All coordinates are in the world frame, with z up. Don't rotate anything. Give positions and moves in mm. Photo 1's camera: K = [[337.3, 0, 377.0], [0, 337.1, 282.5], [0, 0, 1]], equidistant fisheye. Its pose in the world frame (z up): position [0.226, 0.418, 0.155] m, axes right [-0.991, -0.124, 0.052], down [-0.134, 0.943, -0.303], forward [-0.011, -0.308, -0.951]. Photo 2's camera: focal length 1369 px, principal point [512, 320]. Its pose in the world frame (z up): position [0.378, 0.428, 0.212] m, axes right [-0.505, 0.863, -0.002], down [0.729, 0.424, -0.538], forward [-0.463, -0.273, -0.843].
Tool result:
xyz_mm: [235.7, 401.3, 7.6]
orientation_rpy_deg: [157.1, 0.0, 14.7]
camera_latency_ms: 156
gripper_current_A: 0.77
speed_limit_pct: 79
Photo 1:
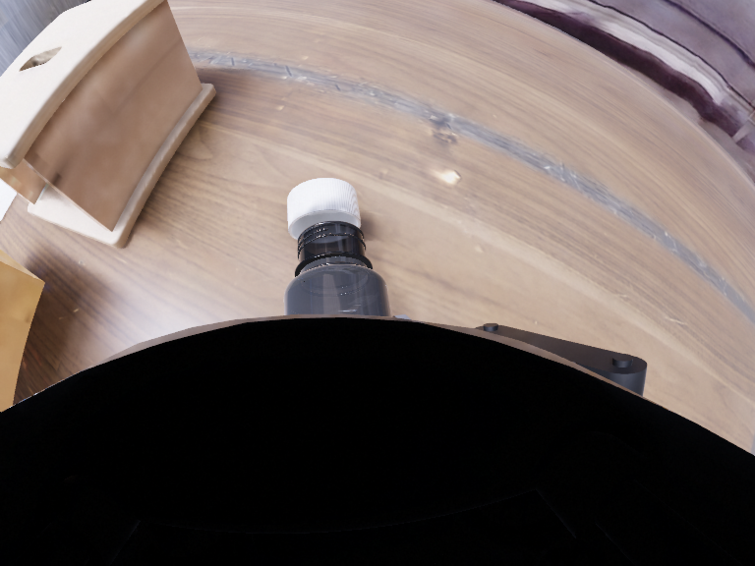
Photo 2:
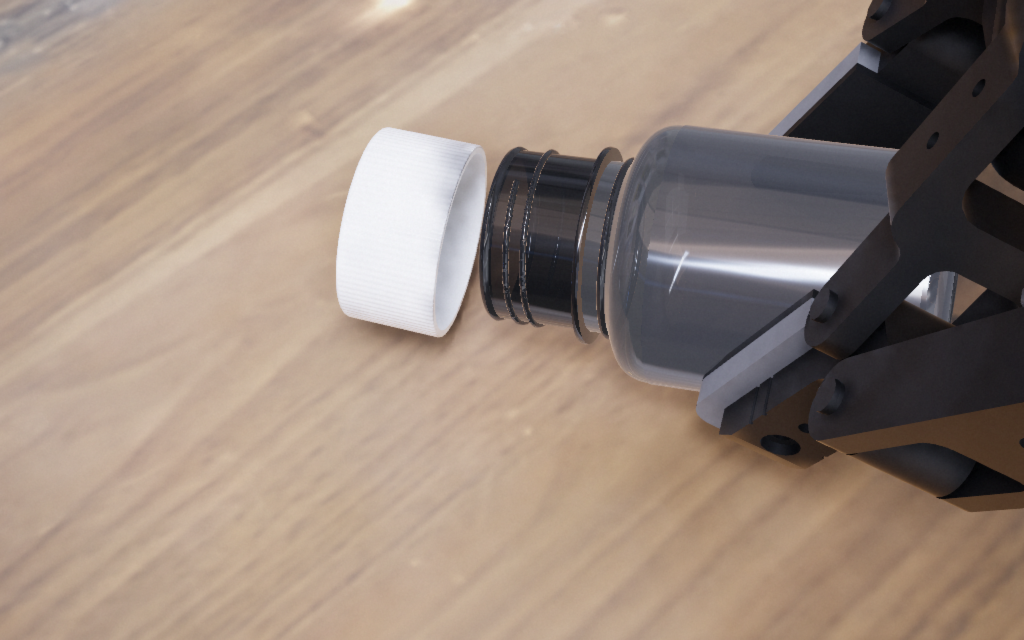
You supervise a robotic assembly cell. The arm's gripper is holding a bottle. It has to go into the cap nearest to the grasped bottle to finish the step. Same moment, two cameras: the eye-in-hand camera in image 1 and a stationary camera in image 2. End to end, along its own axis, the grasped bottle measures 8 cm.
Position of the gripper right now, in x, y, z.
[235.7, 401.3, 7.6]

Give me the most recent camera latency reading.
156 ms

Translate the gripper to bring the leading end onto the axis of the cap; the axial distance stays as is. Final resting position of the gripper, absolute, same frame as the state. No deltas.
[238.1, 402.0, 5.6]

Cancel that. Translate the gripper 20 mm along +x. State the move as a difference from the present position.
[20.0, 0.0, 0.0]
